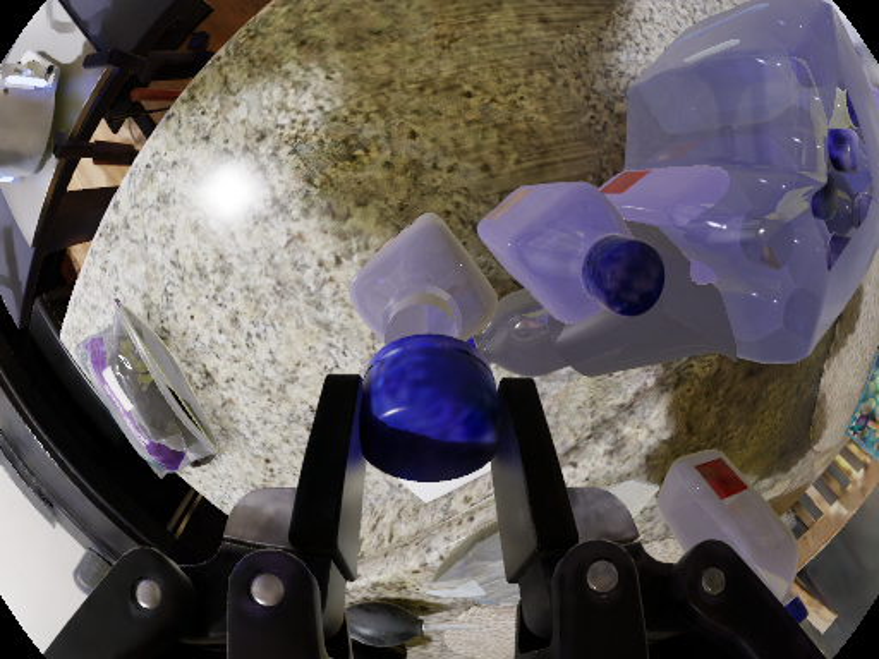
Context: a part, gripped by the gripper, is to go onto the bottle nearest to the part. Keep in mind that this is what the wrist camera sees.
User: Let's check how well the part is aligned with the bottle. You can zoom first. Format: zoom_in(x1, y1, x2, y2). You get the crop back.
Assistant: zoom_in(320, 180, 600, 460)
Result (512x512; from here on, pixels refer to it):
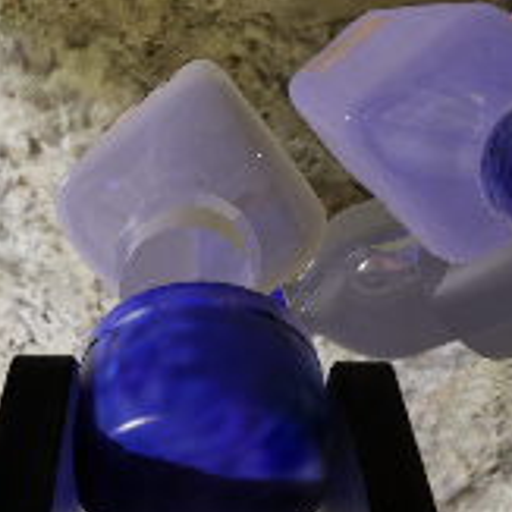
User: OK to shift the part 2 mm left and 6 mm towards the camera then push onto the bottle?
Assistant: Not yet. That move goes the wrong way. Swing the part's tail end 14.8° towards the camera, pivoting on its leading end. Shift the part 2 mm left and 6 mm away from the camera. Then guide it straight on.
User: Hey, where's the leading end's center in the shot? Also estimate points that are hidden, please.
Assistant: x=200, y=376
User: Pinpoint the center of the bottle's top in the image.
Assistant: x=187, y=291
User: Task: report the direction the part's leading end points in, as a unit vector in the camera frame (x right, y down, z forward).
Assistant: [-0.03, -0.59, 0.81]
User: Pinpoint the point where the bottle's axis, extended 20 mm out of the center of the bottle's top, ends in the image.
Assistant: x=186, y=339
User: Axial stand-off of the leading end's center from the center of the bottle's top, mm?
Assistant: 42 mm
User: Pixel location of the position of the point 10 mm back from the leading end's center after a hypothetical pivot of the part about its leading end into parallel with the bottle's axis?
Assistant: x=201, y=419
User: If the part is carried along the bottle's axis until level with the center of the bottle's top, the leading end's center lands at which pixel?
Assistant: x=197, y=262
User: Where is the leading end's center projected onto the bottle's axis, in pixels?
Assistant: x=185, y=414
